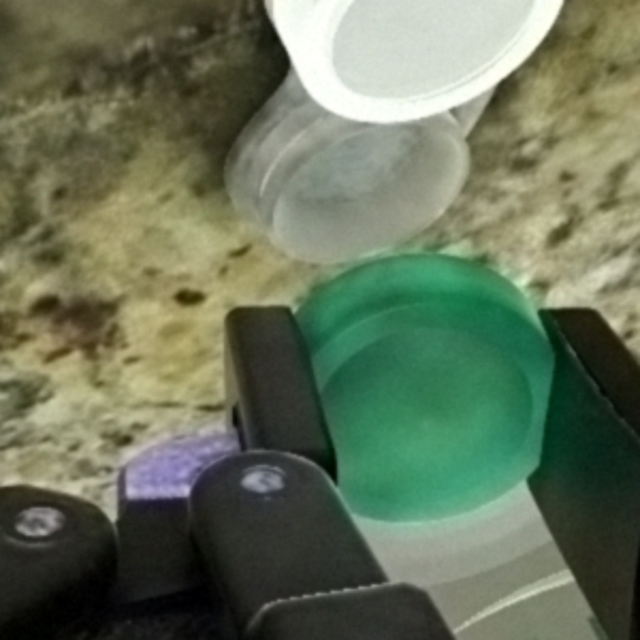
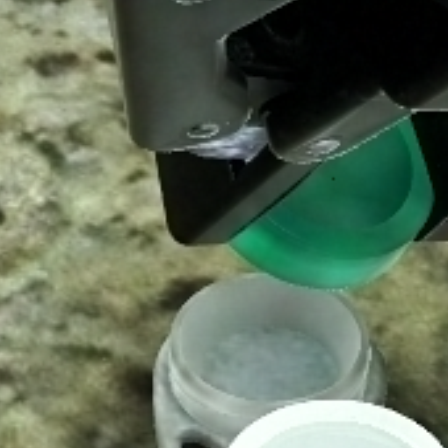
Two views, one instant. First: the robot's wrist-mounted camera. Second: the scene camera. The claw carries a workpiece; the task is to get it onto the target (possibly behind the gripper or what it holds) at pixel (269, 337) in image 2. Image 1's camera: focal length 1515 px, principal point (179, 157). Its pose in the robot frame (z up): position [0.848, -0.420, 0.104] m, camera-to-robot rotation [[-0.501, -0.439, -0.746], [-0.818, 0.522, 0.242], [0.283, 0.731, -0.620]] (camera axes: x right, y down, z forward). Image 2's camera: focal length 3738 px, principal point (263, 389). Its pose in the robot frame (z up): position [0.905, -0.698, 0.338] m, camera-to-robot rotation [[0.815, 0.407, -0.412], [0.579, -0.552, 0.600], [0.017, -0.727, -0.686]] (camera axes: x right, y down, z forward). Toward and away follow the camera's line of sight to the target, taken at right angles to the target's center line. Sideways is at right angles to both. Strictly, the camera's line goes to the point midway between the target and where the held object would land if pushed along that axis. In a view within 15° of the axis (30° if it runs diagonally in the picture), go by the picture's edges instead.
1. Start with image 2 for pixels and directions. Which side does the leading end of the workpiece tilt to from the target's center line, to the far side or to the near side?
Far side
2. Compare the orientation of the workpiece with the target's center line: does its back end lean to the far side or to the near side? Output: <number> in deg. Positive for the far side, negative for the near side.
-15
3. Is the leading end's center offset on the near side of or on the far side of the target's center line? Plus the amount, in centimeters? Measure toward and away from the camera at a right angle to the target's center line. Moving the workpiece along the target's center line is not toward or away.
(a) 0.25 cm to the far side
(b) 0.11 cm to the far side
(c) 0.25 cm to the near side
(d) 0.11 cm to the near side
a
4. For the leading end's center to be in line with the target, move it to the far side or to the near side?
Near side
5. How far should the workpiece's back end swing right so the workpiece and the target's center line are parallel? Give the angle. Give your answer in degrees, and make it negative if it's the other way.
-21
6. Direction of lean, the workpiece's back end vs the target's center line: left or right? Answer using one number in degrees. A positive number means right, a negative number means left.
+21
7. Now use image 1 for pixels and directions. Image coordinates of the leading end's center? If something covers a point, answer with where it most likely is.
(408, 367)
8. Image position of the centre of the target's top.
(369, 195)
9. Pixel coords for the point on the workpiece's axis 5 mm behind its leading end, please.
(416, 394)
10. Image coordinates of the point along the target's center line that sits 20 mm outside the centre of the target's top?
(432, 326)
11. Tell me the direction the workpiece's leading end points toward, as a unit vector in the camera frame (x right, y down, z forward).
[-0.04, -0.47, 0.88]
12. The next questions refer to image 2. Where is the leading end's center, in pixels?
(302, 188)
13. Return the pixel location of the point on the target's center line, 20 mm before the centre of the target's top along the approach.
(272, 223)
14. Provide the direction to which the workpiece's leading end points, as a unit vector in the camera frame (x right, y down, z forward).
[-0.37, 0.48, 0.80]
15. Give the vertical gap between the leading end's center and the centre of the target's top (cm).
2.40
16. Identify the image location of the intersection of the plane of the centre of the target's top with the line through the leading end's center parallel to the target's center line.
(298, 325)
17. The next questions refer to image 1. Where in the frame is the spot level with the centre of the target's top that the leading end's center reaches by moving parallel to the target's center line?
(334, 206)
